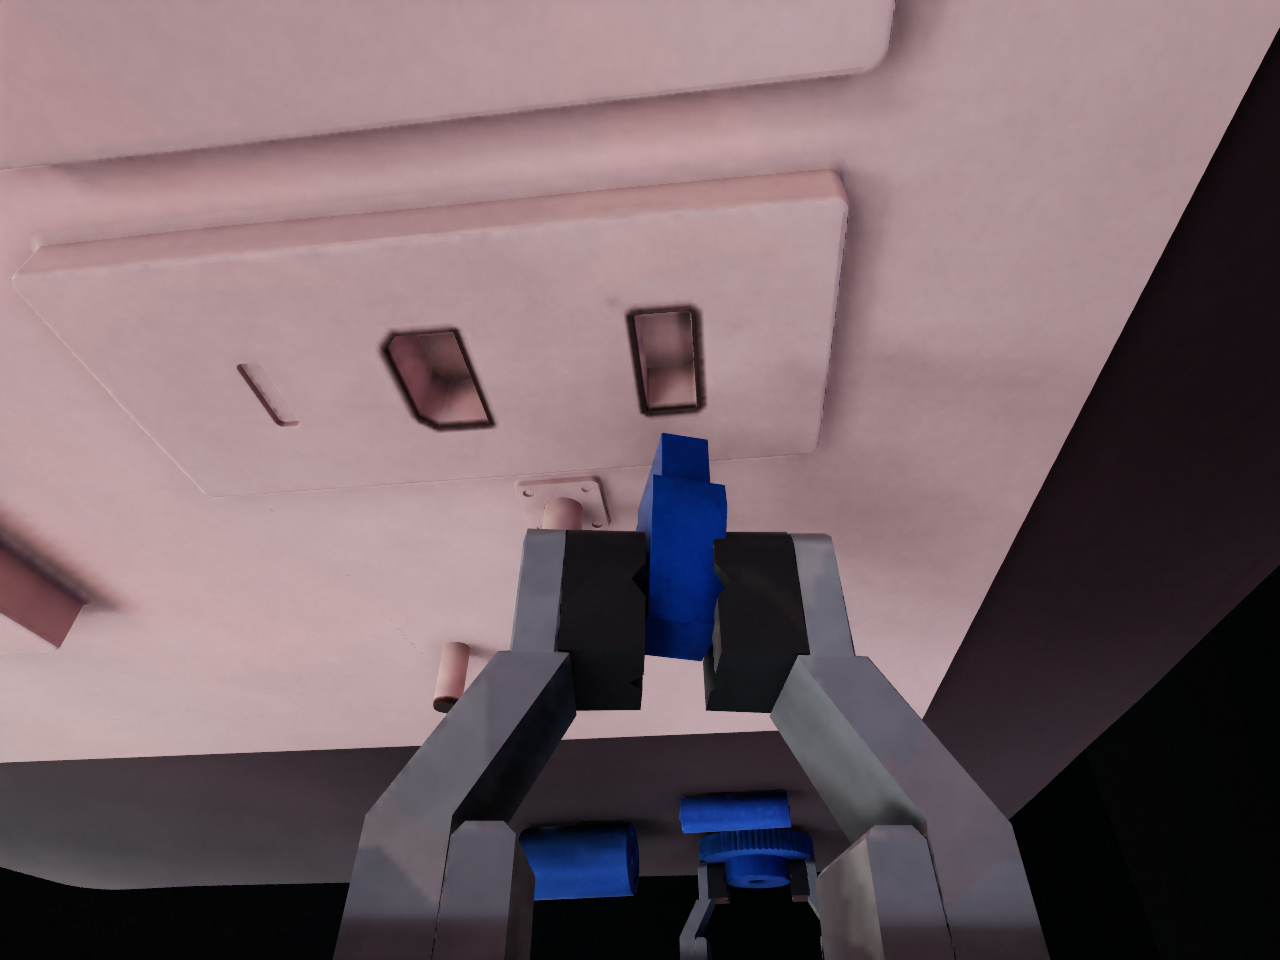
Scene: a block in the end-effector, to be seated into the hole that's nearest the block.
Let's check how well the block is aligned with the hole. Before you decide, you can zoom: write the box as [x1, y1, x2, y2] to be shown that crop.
[390, 220, 970, 800]
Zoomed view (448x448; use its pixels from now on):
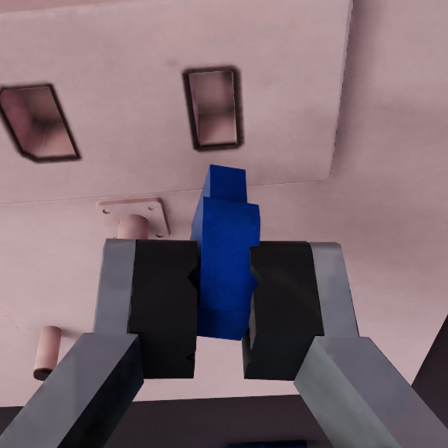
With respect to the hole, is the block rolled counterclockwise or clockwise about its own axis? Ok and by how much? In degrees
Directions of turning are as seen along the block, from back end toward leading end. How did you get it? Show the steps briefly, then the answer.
Across its leading end, its midline runs from (199, 196) to (233, 200)
Matched to the hole, that would run from (199, 199) to (233, 197)
So it's rolled about 17° clockwise
Answer: clockwise, 17°
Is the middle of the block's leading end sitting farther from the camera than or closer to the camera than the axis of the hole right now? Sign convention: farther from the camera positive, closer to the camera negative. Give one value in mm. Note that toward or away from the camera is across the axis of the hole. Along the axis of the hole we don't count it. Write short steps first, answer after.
Leading end at (216, 198), hole at (214, 111)
Gap along the axis ≈ 20.4 mm
Pushed straight in, it lands at (213, 122)
Its miss has a component of 11.0 px farther from the camera
Scale that way ≈ 3.64 px/mm
Offset = 11.0 / 3.64 = 3.0 mm
Answer: 3.0
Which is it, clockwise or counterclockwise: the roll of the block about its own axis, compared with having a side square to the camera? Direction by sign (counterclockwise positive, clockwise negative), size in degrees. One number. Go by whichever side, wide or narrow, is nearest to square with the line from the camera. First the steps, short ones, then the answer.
Across its leading end, its midline runs from (199, 196) to (233, 200)
Square to the camera, that would run from (199, 199) to (234, 198)
So it's rolled about 13° clockwise
Answer: -13
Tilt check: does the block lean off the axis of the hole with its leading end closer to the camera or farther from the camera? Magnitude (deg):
0°
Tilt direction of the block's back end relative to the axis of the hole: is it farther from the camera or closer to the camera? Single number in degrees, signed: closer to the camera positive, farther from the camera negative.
0
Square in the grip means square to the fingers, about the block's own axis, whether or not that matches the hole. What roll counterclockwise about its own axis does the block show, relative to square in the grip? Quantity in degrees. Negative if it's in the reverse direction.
-9
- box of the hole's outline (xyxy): [187, 70, 237, 148]
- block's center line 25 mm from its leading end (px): (219, 321)
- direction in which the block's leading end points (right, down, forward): [0.01, -0.77, 0.64]
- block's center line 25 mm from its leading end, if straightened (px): (221, 322)
